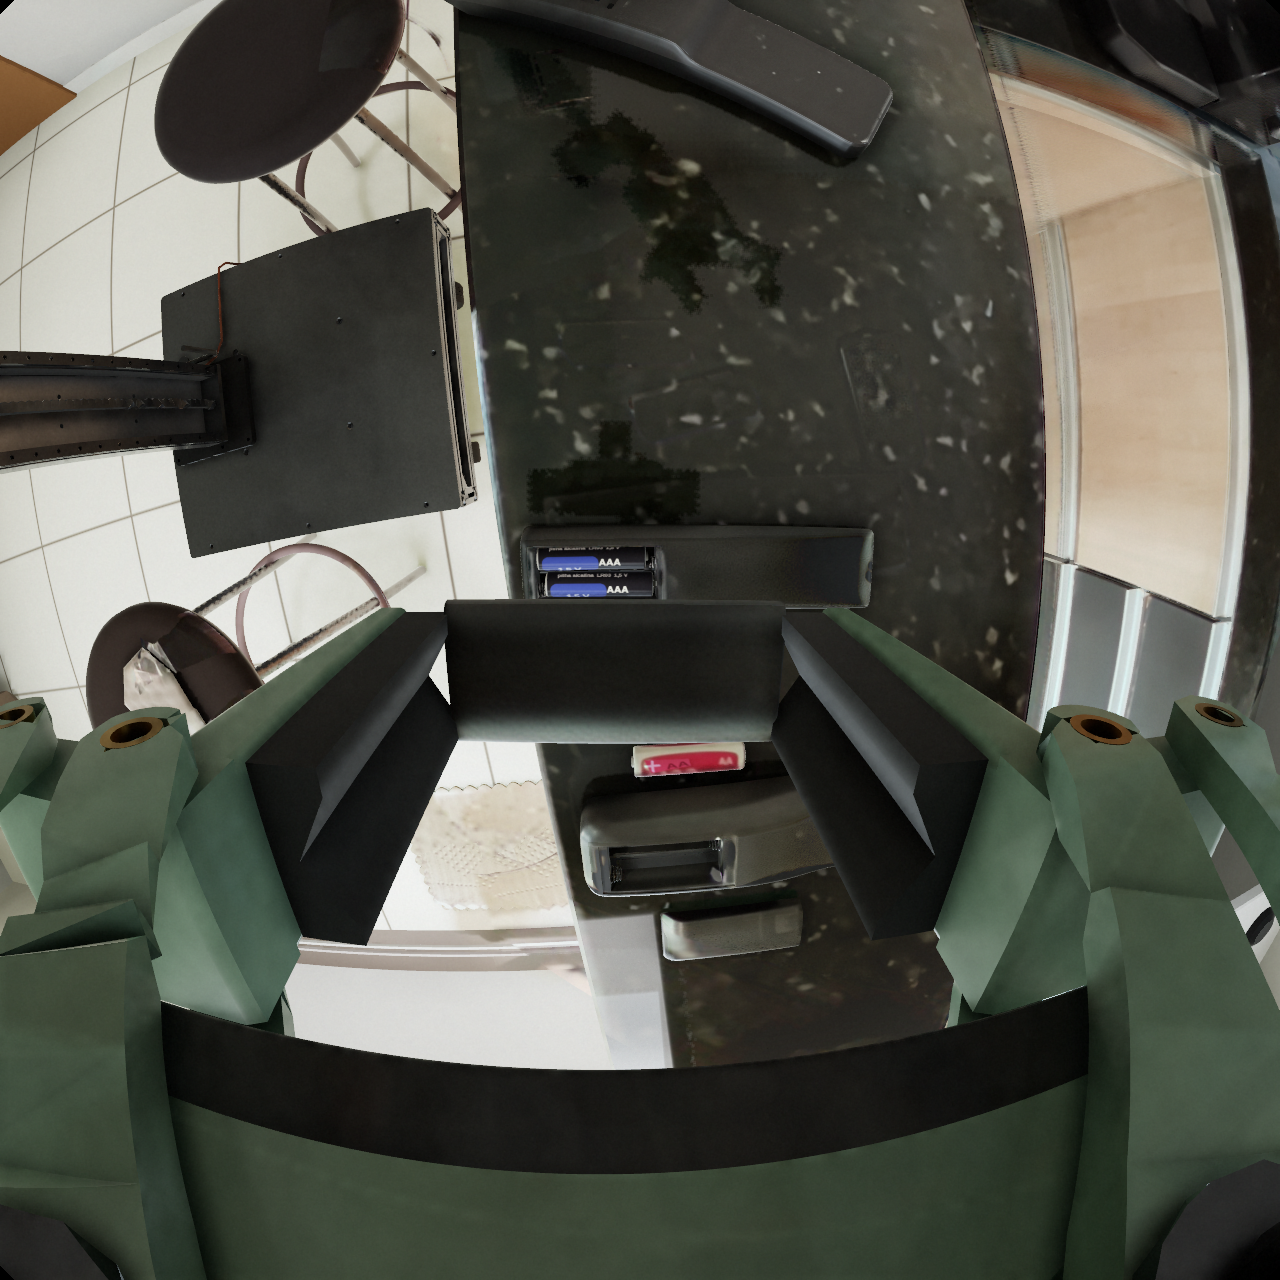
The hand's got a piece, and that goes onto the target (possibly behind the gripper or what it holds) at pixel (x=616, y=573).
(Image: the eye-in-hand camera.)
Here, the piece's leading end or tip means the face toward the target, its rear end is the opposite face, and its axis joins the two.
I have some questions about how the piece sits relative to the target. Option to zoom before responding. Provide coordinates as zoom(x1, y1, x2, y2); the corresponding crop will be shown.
zoom(360, 380, 840, 860)
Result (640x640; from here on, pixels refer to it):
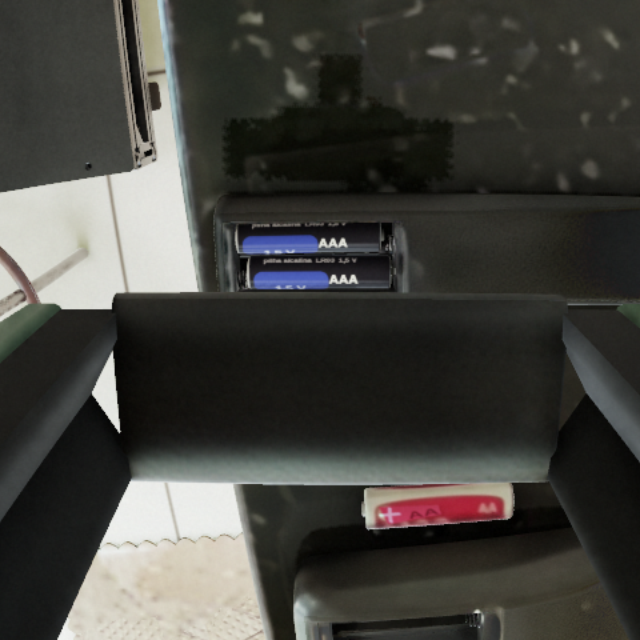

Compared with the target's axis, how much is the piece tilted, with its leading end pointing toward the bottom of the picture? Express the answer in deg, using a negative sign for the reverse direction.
1

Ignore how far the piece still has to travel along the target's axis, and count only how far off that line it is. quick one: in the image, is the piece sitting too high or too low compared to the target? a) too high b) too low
a

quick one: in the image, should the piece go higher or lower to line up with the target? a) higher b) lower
b
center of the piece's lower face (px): (339, 390)
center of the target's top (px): (341, 258)
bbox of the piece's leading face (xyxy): [116, 292, 563, 477]
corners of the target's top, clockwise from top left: (212, 212), (470, 210), (467, 304), (216, 306)
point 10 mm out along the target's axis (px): (341, 265)
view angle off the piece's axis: 20°

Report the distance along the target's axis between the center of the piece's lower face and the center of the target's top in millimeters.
Hard to tell from nearly end-on: roughly 135 to 160 mm. A look from the side would settle it.
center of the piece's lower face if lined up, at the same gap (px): (348, 498)
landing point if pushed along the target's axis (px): (338, 208)
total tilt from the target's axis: 1°
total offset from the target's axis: 14.8 mm
